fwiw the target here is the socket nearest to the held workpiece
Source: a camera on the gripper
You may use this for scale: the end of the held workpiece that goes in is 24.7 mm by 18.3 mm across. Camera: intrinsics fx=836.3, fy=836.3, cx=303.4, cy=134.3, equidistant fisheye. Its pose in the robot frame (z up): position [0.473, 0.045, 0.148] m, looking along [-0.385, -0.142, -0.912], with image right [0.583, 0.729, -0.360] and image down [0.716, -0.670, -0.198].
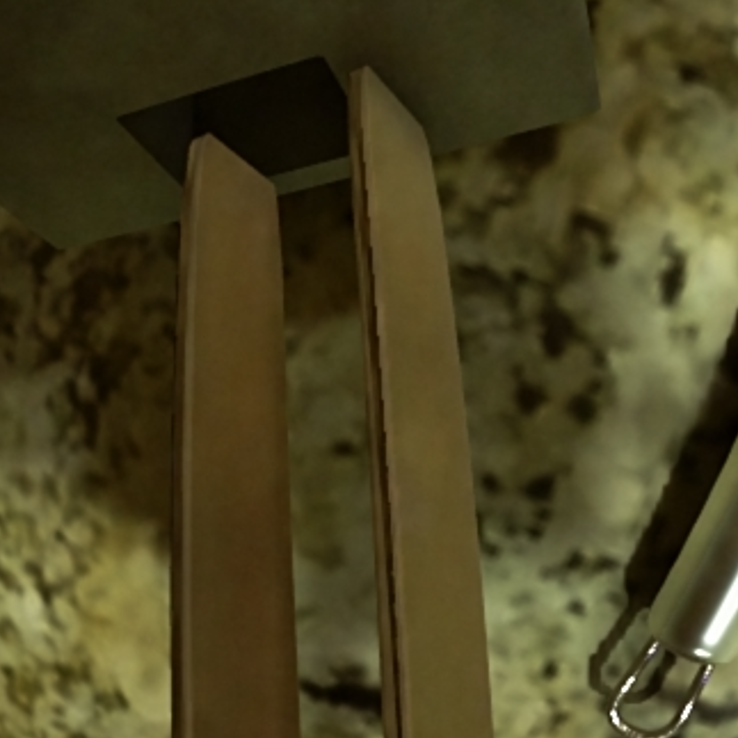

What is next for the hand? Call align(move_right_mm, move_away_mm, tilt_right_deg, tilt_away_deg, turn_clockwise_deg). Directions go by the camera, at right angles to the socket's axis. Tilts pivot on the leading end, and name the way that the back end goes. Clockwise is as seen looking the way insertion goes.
align(-7.2, 0.4, 1, 1, 11)
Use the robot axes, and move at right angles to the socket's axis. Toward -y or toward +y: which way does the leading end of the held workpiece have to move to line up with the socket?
-y
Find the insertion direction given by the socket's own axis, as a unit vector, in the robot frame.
[-0.84, 0.42, -0.35]
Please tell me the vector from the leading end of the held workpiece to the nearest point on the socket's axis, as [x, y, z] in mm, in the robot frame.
[-3.8, -5.6, 2.3]
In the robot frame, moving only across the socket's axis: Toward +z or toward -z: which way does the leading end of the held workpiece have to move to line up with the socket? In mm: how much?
+z, 2.3 mm
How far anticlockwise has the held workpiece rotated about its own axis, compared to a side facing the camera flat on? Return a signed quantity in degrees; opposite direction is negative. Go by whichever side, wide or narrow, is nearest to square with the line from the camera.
31
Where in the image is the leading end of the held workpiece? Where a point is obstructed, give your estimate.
(308, 134)
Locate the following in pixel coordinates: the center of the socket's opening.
(249, 133)
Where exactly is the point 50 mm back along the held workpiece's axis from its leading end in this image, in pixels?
(327, 557)
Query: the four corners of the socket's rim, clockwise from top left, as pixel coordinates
(114, 117), (322, 54), (376, 148), (191, 196)
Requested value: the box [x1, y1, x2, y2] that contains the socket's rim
[114, 54, 376, 196]
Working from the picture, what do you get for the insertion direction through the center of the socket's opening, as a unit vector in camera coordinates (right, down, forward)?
[-0.06, -0.81, 0.58]
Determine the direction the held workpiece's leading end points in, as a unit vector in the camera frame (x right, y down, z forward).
[-0.03, -0.80, 0.59]
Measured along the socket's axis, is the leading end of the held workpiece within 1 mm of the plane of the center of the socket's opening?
yes
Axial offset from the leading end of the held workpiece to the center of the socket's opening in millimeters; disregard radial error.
0.8 mm
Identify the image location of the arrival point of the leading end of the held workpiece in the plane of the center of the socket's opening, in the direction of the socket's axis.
(307, 128)
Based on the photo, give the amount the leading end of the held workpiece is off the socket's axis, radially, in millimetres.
7.2 mm
